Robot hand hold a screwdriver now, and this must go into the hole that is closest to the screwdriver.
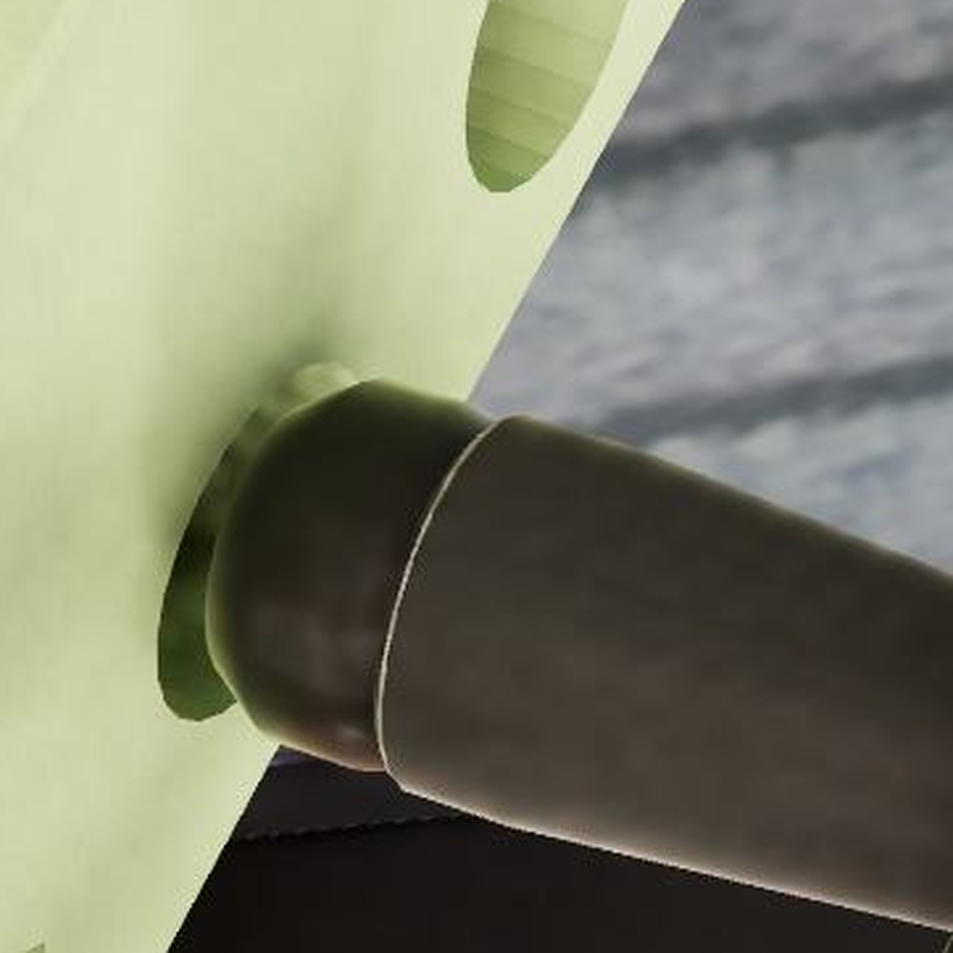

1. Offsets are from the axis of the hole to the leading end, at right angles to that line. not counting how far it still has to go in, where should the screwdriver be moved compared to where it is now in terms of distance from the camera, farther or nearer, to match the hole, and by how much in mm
farther, 6.4 mm

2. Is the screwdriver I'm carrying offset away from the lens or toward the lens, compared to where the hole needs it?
It's offset toward the lens.

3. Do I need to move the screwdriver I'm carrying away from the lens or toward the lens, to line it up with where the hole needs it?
I need to move it away from the lens.

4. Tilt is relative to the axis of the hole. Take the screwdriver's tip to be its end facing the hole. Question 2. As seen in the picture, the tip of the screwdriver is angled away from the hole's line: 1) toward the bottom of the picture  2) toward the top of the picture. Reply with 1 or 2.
1

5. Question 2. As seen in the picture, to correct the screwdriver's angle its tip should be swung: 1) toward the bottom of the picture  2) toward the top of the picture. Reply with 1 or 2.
2
